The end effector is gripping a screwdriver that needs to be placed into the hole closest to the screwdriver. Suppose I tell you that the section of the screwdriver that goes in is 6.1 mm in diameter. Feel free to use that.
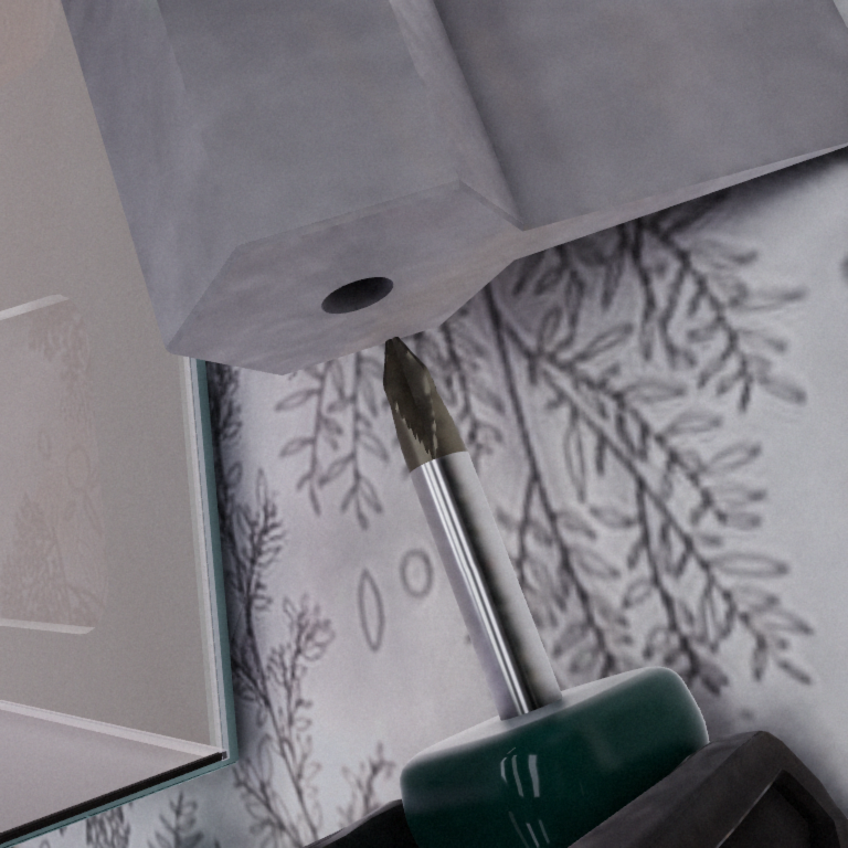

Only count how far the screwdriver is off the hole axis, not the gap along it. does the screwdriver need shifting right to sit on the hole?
no

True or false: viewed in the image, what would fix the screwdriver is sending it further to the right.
False

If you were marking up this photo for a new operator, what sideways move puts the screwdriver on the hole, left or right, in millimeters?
Left, 2 mm

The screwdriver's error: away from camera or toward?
Away from the camera.

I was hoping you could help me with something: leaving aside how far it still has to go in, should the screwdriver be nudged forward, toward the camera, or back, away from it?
forward

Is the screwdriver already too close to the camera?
No
